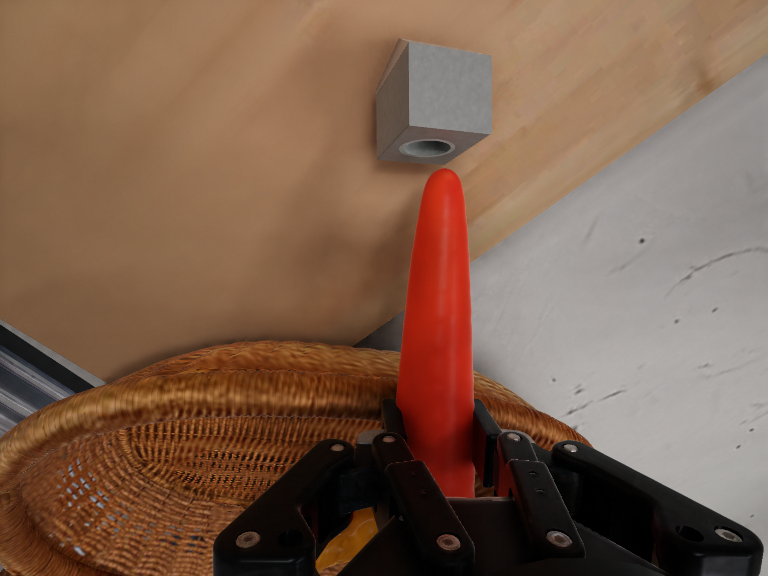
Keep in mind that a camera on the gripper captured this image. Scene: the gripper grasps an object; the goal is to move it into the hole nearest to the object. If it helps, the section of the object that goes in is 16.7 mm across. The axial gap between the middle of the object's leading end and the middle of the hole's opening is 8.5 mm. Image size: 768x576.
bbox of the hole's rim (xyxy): [403, 140, 450, 155]
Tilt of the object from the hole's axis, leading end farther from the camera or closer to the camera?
closer
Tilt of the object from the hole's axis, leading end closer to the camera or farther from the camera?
closer
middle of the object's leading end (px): [444, 168]
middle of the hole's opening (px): [427, 148]
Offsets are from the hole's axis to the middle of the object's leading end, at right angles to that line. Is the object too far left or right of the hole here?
right
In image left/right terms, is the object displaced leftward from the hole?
No
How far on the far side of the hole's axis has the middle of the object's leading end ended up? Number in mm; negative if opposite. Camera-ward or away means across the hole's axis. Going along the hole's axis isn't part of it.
-1.0
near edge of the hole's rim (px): [426, 140]
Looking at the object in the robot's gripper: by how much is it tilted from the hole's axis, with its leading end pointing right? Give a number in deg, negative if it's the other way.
+1
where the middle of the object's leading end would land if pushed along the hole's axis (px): [443, 147]
